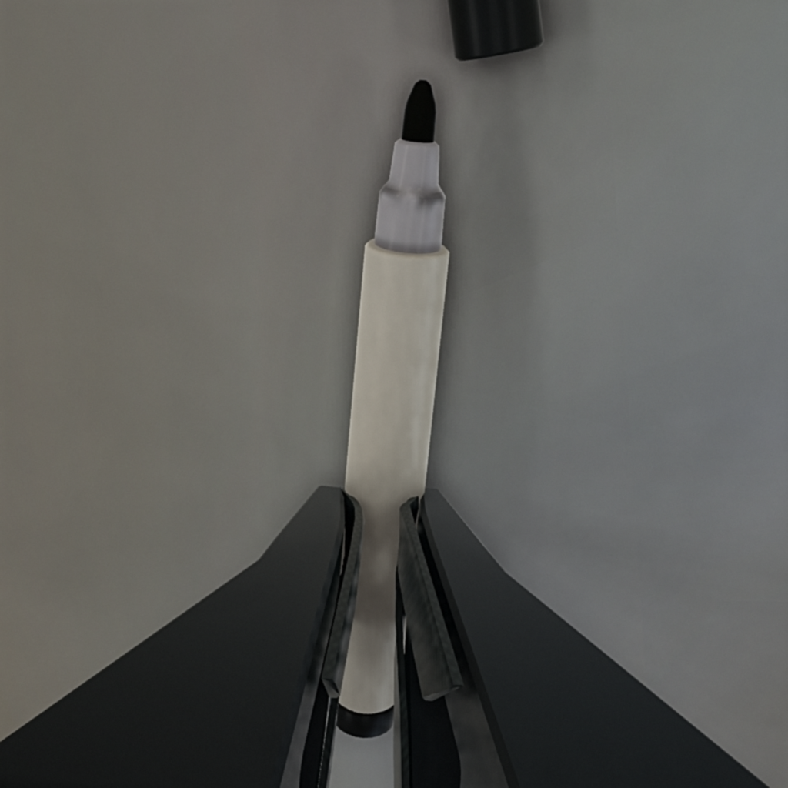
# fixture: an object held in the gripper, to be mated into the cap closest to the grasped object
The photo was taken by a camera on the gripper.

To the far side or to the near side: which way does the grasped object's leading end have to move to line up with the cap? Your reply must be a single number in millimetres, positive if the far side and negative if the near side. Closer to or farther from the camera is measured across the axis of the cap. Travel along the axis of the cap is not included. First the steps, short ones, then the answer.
Leading end at (423, 80), cap at (499, 53)
Gap along the axis ≈ 1.3 mm
Pushed straight in, it lands at (421, 68)
Its miss has a component of 1.0 px to the near side
Scale that way ≈ 0.34 px/mm
Offset = 1.0 / 0.34 = 2.9 mm
=> 2.9
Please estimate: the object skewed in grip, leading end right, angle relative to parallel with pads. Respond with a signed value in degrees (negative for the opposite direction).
0
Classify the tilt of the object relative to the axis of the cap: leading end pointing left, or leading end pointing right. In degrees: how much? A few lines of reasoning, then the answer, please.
Leading end at (423, 80)
50 mm back along its center line: (387, 456)
If it were straight, that would be at (482, 455)
The difference has a component of 93.1 px left
At about 7.18 px/mm, that's 93.1 / 7.18 = 13.0 mm
Its tail end leans asin(13.0 / 50) = 15° that way, so its leading end points right
=> right, 15 degrees
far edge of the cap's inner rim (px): (497, 51)
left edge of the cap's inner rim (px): (462, 59)
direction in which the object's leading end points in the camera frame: [0.09, -0.92, -0.38]
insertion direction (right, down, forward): [-0.17, -0.92, -0.36]
